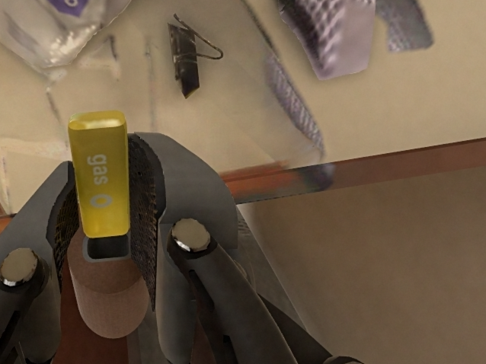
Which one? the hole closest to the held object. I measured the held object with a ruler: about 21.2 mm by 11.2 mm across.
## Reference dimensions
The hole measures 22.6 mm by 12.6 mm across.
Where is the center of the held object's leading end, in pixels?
(106, 226)
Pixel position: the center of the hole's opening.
(108, 245)
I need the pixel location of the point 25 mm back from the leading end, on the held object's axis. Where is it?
(103, 189)
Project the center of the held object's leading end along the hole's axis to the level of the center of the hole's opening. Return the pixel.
(109, 258)
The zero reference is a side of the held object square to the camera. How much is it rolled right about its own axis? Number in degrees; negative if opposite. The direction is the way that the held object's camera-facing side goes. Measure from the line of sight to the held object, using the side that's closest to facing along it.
-1.4
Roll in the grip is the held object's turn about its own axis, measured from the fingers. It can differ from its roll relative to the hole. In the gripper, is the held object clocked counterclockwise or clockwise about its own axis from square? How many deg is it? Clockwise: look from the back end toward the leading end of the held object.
0.4° counterclockwise
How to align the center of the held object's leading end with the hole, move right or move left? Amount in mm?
0.0 mm
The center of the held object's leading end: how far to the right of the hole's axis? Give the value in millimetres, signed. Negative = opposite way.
0.0
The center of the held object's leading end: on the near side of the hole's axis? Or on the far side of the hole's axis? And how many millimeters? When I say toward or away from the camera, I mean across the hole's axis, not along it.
6.6 mm to the near side
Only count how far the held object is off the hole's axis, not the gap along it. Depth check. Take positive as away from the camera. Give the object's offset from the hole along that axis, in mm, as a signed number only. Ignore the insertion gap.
-6.6
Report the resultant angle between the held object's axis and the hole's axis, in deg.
0.4
